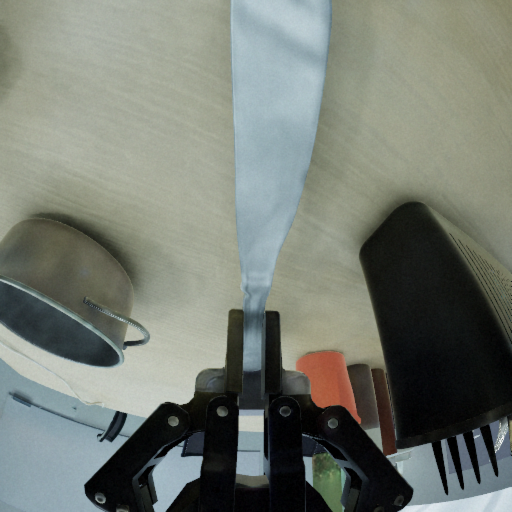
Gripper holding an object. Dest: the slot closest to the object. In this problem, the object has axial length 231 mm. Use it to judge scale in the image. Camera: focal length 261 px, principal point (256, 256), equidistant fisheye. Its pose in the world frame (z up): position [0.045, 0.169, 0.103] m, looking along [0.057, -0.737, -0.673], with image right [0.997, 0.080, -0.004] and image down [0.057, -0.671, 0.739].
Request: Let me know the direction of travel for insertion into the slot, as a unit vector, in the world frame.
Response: [0.00, -1.00, 0.00]
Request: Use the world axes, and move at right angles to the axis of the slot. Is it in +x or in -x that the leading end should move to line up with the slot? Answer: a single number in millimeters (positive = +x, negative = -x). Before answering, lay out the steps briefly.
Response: Move right ≈ 5.2 mm, along [0.98, 0.00, 0.21]
Move away from the camera ≈ 0.4 mm, along [0.21, 0.00, -0.98]
x: 5.2 × 0.98 + 0.4 × 0.21 = 5.2 mm
Final answer: +5.2
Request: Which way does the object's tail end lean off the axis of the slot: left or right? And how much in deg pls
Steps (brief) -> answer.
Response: Leading end at (249, 370)
50 mm back along its center line: (251, 344)
If it were straight, that would be at (254, 344)
The difference has a component of 2.8 px left
At about 1.76 px/mm, that's 2.8 / 1.76 = 1.6 mm
Its tail end leans asin(1.6 / 50) = 2° that way, so its leading end points right
Final answer: left, 2°
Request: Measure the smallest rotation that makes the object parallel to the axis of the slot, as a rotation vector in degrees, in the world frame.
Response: [0, 0, -2]
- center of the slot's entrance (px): (256, 372)
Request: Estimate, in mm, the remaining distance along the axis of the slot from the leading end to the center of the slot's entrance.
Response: Hard to tell from this far: roughly 0 to 8 mm. A closer look would help.
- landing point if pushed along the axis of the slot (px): (249, 371)
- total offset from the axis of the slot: 5.2 mm
